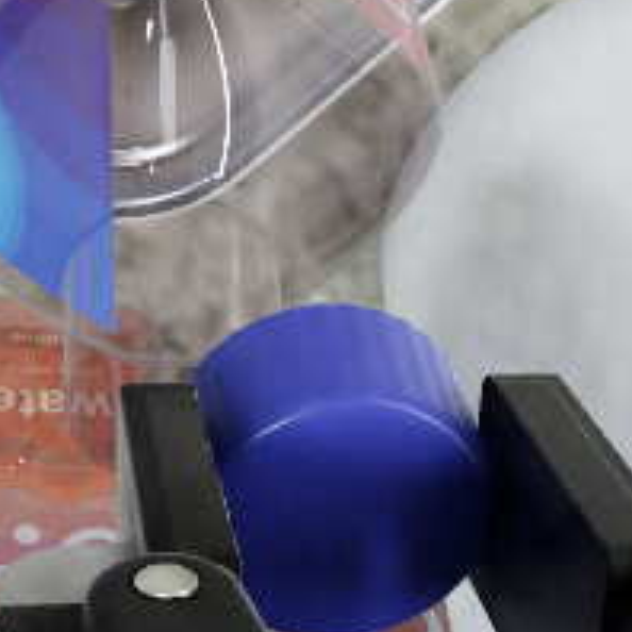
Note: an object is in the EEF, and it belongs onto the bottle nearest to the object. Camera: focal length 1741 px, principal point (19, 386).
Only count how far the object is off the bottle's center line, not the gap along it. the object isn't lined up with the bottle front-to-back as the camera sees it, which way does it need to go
back, away from the camera
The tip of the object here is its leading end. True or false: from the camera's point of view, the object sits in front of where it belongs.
True
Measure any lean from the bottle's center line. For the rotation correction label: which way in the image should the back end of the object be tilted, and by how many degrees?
Left, 4°
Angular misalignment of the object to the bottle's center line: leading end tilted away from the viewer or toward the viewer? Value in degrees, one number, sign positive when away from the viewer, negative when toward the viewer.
10
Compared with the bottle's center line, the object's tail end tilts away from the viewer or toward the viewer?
toward
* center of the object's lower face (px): (316, 431)
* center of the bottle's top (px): (177, 406)
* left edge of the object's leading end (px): (169, 450)
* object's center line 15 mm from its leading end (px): (341, 517)
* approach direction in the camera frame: [0.03, -0.68, 0.73]
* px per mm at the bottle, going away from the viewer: 6.5
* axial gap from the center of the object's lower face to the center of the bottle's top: 10.3 mm
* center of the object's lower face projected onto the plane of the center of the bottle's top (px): (307, 365)
